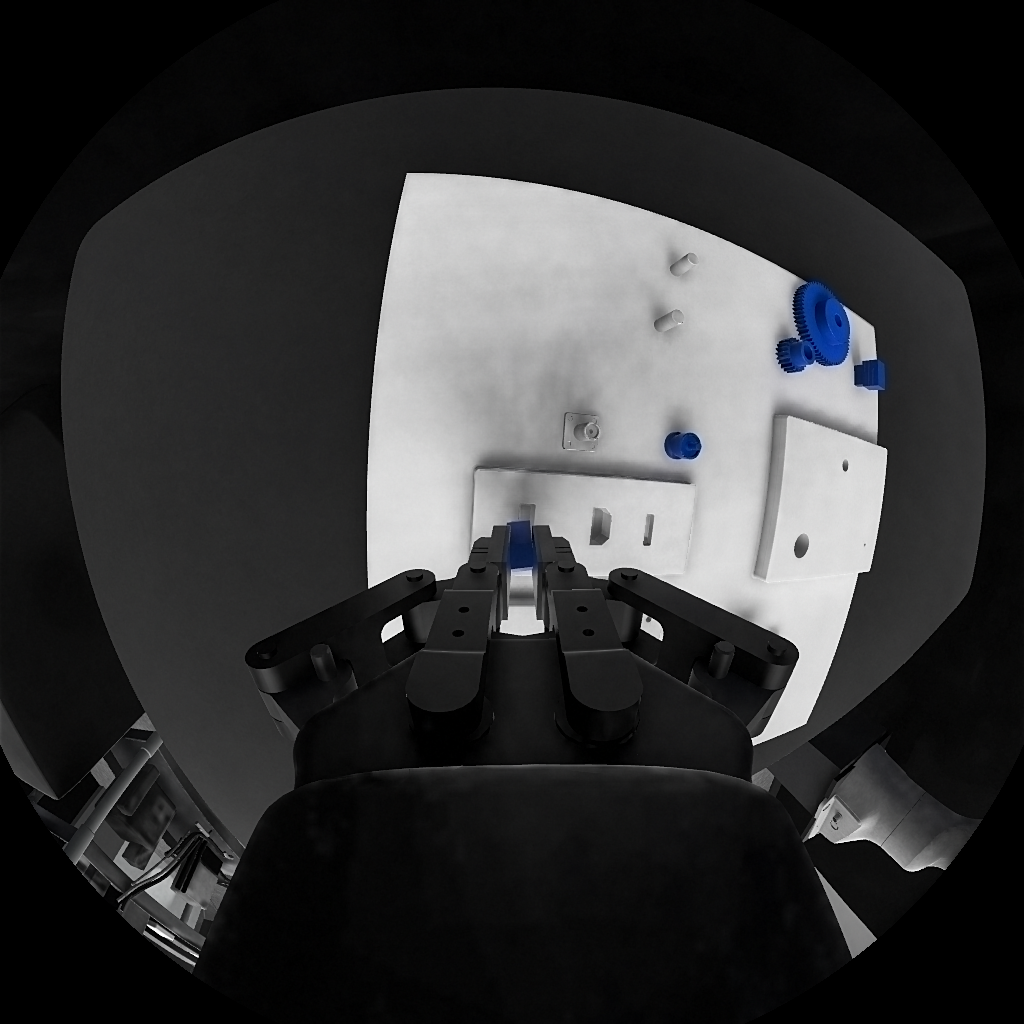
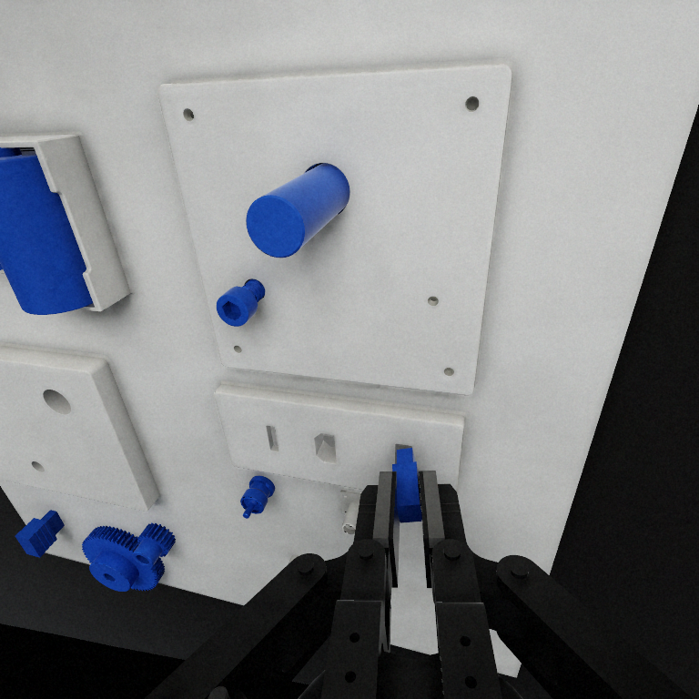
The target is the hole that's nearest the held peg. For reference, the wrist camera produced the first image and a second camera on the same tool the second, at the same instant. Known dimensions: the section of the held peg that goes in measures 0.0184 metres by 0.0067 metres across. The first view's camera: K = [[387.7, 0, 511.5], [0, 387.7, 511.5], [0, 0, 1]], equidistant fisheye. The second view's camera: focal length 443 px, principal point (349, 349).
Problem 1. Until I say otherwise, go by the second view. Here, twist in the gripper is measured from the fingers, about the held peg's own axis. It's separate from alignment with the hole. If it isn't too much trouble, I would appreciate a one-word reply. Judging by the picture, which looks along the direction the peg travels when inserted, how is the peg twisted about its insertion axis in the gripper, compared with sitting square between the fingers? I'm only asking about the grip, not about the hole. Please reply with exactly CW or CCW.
CCW
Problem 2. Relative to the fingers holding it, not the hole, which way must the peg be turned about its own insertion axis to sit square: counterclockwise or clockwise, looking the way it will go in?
Clockwise
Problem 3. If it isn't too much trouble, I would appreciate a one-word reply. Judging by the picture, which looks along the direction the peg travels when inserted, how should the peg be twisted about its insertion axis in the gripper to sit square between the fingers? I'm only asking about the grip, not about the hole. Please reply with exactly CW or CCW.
CW
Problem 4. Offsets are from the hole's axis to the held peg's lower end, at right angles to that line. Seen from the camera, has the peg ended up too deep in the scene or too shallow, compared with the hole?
Too shallow
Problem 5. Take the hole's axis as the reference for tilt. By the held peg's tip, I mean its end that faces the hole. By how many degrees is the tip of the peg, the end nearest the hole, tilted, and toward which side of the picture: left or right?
10° to the left
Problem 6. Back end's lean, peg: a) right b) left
a
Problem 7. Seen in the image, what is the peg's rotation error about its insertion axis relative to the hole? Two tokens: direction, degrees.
anticlockwise 11
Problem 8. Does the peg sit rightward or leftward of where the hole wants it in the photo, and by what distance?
Rightward, 2 mm
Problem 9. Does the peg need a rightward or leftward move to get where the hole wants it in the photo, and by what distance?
Leftward, 2 mm
